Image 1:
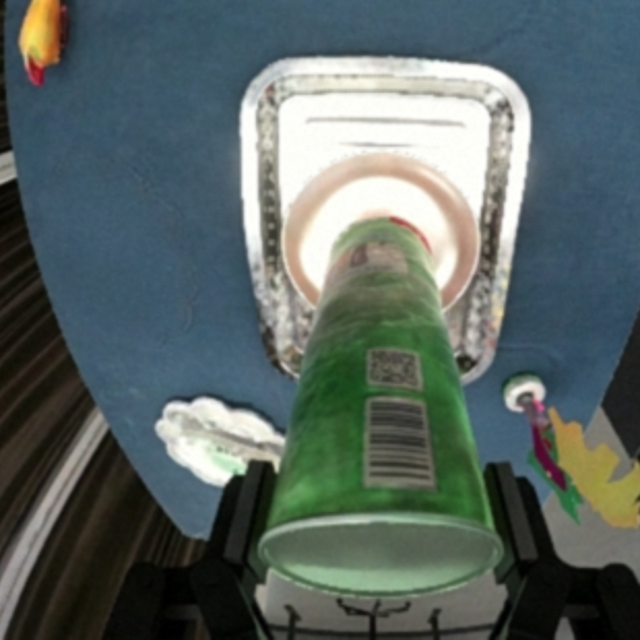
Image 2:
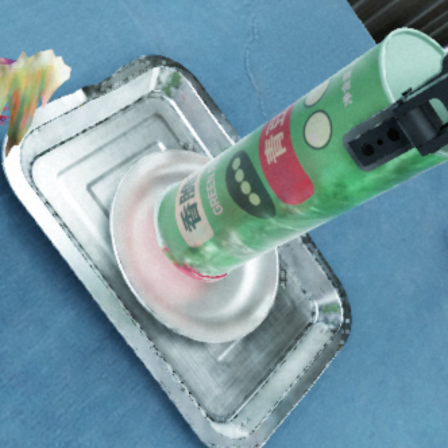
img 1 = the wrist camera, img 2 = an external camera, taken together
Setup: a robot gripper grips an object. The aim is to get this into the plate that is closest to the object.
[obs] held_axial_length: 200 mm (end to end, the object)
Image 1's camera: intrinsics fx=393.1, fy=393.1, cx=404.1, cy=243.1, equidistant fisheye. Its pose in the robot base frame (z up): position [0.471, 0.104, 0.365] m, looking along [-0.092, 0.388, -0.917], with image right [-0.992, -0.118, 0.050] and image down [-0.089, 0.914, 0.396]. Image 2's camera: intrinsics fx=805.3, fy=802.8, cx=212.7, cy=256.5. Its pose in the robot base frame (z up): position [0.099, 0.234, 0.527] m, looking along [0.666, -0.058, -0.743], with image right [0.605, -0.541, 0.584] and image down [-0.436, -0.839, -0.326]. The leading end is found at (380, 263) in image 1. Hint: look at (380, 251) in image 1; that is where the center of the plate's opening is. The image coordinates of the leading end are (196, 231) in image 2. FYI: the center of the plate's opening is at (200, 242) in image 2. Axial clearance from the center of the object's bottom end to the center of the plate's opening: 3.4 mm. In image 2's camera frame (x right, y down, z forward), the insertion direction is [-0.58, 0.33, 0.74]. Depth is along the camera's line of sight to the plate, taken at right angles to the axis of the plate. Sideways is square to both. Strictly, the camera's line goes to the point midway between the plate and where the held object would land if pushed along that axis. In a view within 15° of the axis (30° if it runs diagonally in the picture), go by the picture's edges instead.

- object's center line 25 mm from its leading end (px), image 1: (380, 280)
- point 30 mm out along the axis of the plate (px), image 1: (380, 271)
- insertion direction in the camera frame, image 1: [-0.05, -0.40, 0.92]
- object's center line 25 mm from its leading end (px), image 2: (218, 218)
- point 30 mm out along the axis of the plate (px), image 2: (227, 226)
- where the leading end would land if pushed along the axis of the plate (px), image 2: (193, 233)
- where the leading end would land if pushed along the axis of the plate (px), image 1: (380, 261)
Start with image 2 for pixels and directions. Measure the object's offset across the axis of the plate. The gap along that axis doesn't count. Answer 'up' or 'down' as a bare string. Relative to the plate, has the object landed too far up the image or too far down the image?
up
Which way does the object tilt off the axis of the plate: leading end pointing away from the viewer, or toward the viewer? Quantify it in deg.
0 deg
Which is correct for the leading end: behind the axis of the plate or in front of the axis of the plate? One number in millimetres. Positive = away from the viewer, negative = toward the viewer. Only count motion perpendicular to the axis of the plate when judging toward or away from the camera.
-1.3
